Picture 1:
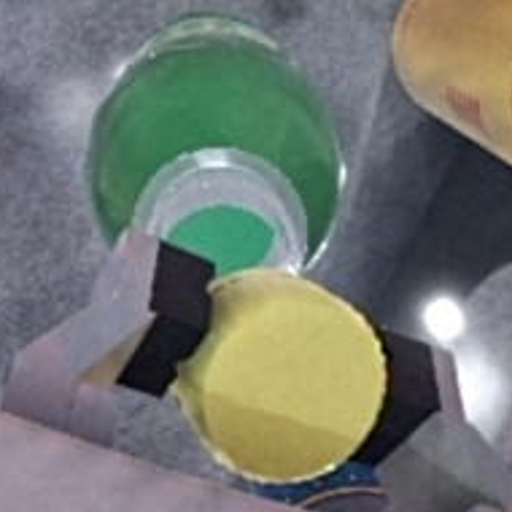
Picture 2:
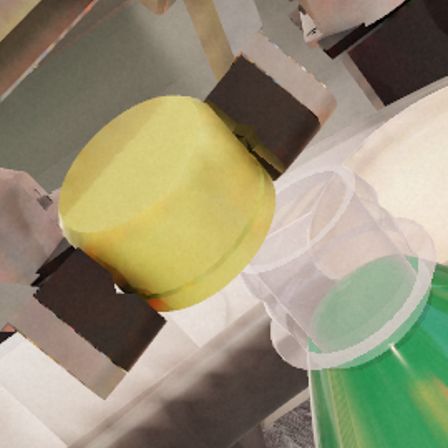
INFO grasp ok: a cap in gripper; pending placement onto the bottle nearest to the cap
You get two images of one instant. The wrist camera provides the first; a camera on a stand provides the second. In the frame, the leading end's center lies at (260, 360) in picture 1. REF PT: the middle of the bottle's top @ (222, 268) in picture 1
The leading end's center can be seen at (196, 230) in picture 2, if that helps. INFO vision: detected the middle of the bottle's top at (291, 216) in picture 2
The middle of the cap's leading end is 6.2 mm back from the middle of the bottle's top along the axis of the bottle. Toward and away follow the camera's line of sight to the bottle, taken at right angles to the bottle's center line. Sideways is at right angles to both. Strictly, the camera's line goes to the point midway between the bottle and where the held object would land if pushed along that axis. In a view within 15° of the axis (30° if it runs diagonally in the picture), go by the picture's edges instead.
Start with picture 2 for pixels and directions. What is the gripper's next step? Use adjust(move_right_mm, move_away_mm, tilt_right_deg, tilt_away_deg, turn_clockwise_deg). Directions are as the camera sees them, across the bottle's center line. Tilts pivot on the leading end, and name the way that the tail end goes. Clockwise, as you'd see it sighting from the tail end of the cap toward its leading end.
adjust(13.6, -7.1, 2, 15, 0)
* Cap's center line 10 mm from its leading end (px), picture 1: (276, 376)
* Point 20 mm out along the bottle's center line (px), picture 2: (219, 127)
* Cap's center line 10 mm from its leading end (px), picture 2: (162, 195)
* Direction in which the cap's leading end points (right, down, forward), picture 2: [0.50, 0.65, 0.58]
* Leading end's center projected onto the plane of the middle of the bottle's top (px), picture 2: (218, 256)
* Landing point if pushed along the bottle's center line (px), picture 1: (257, 344)
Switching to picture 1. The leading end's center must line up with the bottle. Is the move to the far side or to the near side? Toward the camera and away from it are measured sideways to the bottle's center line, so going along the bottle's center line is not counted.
Near side
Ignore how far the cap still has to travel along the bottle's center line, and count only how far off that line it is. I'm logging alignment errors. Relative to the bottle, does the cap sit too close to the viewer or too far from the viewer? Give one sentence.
It sits too far from the viewer.
